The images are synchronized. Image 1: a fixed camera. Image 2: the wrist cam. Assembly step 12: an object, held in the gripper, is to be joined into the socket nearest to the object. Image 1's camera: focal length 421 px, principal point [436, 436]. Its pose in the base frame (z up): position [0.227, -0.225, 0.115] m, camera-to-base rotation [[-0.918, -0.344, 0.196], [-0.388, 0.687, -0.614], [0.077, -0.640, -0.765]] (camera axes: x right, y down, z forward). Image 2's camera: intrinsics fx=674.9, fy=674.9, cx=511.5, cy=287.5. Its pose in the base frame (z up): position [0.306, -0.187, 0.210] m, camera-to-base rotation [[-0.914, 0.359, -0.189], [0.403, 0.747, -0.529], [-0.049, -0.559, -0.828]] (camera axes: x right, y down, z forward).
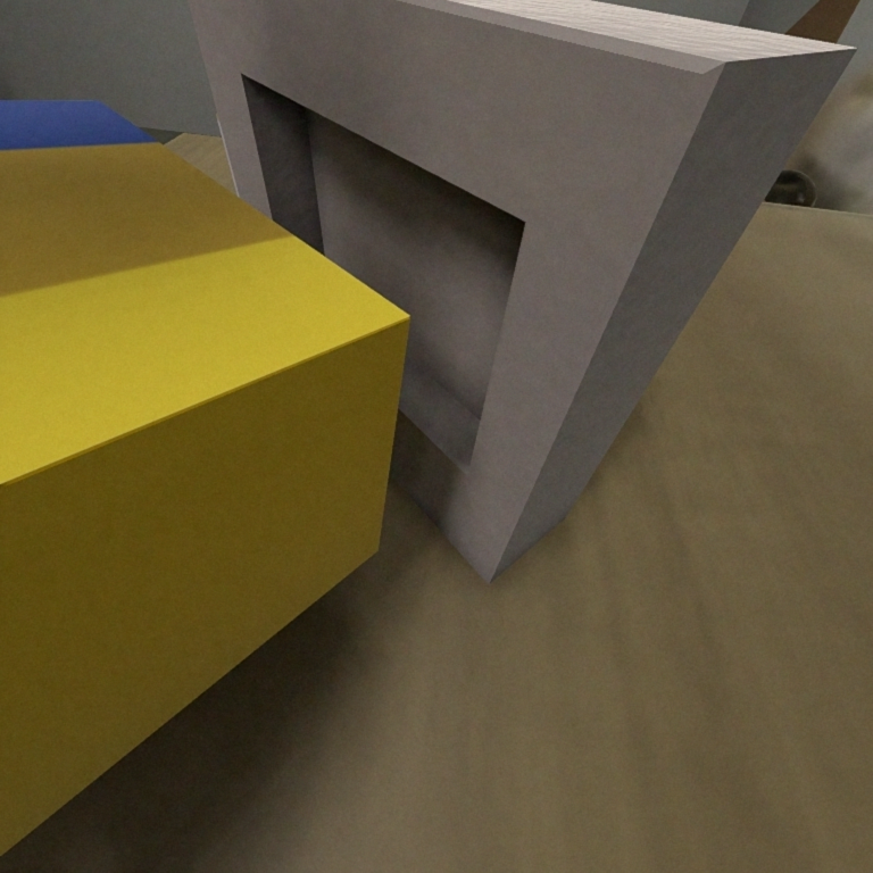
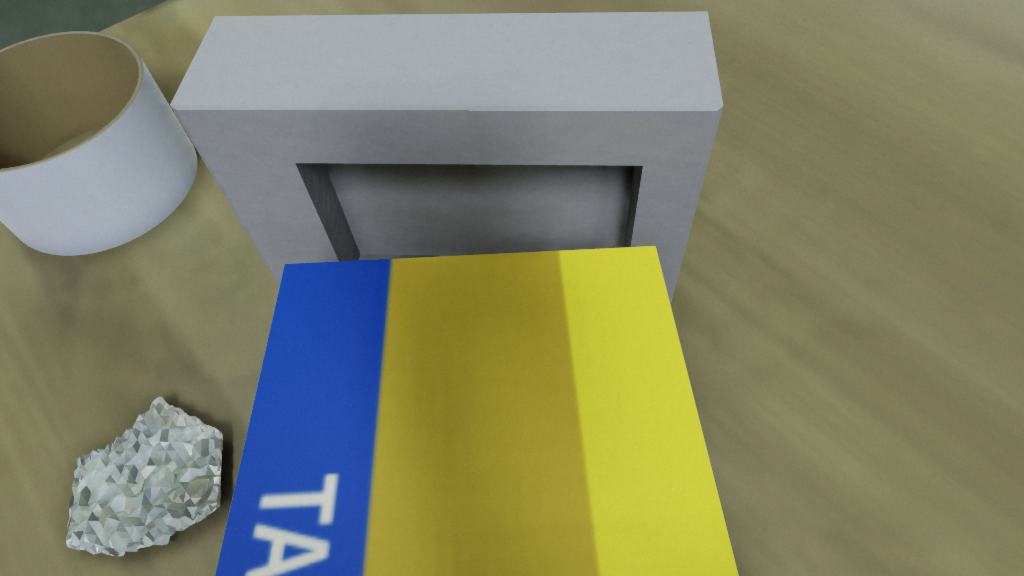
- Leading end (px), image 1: [245, 337]
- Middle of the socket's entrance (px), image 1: [356, 278]
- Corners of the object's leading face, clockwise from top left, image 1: [98, 100], [410, 316], [378, 550], [180, 345]
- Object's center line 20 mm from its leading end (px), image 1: [134, 375]
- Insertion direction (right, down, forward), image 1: [0.77, -0.45, 0.46]
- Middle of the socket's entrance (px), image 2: [476, 236]
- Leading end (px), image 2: [478, 327]
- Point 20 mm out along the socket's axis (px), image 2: [469, 297]
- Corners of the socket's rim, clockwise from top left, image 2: [295, 163], [642, 165], [622, 296], [351, 290]
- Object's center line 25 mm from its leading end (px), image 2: [479, 413]
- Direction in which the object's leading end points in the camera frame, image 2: [-0.05, -0.77, 0.64]
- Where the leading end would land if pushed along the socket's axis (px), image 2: [486, 243]
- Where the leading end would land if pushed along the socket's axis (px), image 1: [363, 295]

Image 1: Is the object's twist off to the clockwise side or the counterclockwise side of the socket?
clockwise

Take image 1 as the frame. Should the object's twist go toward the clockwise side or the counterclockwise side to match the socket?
counterclockwise

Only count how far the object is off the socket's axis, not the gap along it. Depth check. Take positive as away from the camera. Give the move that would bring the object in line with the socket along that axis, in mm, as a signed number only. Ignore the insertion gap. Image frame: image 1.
+0.6

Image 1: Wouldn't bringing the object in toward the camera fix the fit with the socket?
No

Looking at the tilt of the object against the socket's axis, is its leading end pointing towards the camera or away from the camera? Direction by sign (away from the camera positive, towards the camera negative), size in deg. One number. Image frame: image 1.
9
